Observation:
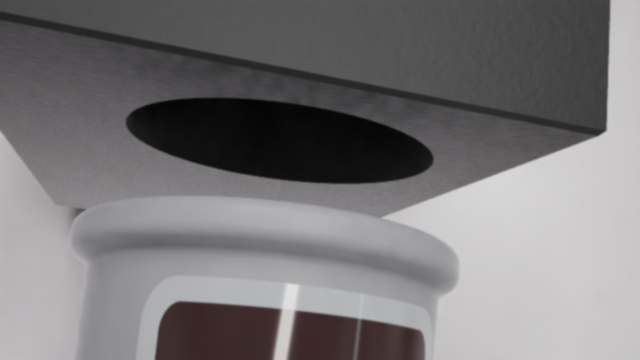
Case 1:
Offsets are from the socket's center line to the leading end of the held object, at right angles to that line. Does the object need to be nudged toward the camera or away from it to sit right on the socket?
Away from it
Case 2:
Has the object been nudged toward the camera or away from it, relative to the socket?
Toward it
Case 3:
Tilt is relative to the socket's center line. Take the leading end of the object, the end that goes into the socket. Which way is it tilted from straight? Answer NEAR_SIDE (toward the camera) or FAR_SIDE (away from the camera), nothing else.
FAR_SIDE
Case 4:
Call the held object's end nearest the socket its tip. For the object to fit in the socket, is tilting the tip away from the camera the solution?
No
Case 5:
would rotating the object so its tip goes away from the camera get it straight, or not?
no
